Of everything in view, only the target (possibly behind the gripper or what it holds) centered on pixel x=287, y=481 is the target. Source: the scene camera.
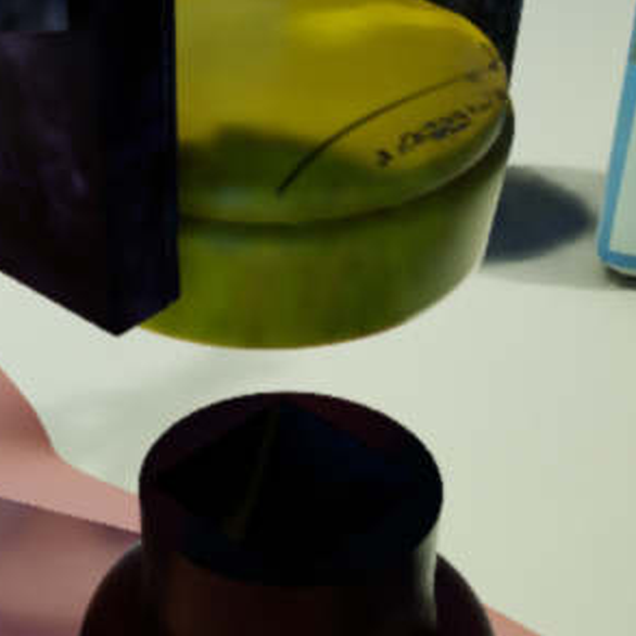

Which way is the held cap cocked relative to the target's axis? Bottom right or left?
left
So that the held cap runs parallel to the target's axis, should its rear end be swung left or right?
left
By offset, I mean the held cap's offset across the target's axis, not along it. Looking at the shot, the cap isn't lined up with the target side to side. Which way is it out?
Left
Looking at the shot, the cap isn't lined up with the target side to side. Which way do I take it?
Right
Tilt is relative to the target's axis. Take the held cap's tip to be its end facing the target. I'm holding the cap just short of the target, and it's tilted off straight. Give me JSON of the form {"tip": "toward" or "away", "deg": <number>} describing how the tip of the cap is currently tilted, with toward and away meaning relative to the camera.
{"tip": "away", "deg": 4}
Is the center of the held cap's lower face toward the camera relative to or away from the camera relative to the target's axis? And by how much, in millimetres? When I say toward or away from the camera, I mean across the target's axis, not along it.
0.0 mm
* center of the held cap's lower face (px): (259, 212)
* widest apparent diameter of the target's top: 306 px
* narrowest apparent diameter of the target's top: 196 px
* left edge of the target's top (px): (136, 478)
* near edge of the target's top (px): (286, 588)
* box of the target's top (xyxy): [137, 391, 442, 587]
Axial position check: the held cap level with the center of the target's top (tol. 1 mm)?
no
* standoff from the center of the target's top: 32.5 mm
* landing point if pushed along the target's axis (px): (257, 480)
